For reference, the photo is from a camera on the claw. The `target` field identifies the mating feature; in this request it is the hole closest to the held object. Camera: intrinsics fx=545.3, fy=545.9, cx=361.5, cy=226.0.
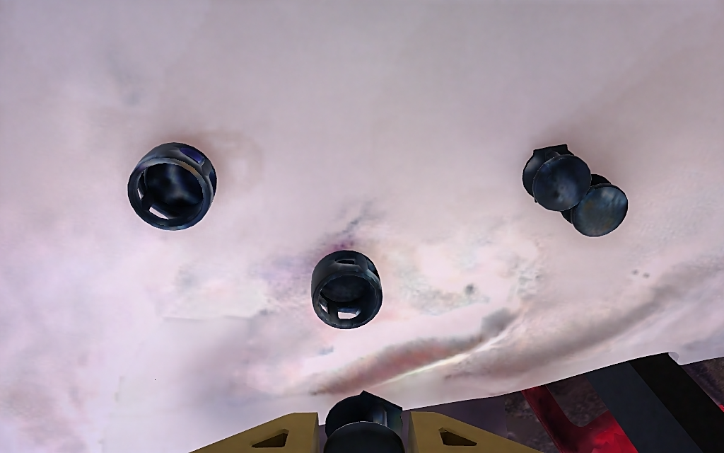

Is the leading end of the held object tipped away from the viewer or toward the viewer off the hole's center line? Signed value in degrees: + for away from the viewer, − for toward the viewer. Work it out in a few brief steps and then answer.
If it were straight, the held object would be seen about 46° from end-on
It's seen about 44° from end-on
Its tail end leans 46 - 44 = 2° toward the viewer, so its leading end points away from the viewer
=> 2

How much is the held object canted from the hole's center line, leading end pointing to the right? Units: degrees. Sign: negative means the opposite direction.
5

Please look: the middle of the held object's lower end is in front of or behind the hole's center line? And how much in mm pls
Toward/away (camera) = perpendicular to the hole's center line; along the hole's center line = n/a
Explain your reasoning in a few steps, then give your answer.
Leading end at [363, 424], hole at [347, 301]
Gap along the axis ≈ 35.4 mm
Pushed straight in, it lands at [348, 307]
Its miss has a component of 6.2 px away from the viewer
Scale that way ≈ 3.68 px/mm
Offset = 6.2 / 3.68 = 1.7 mm
=> behind, 1.7 mm

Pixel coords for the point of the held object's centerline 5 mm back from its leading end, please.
[364, 446]

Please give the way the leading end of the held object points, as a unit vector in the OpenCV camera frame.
[0.00, -0.41, 0.91]

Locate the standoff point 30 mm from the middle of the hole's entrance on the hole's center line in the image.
[360, 394]
